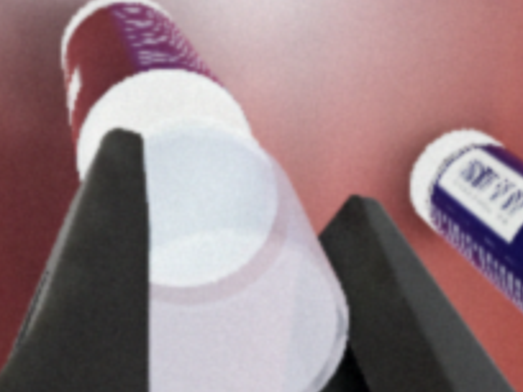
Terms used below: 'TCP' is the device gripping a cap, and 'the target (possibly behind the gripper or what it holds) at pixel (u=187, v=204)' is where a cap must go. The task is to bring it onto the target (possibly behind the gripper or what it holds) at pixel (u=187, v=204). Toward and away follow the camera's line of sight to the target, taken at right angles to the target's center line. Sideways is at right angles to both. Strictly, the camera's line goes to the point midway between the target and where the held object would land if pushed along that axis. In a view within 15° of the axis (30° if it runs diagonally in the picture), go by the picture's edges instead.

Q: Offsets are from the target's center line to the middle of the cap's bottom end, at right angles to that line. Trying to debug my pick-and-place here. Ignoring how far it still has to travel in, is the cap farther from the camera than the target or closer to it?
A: Farther

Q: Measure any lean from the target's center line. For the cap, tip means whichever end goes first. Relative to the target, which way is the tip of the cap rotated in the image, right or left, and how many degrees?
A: Right, 5 degrees

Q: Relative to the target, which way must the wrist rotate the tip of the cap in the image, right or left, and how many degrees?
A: Left, 5 degrees

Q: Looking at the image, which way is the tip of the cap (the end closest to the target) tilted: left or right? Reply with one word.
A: right

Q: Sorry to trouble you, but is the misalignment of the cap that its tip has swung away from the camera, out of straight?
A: No

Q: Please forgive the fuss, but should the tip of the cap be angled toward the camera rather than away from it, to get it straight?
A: No
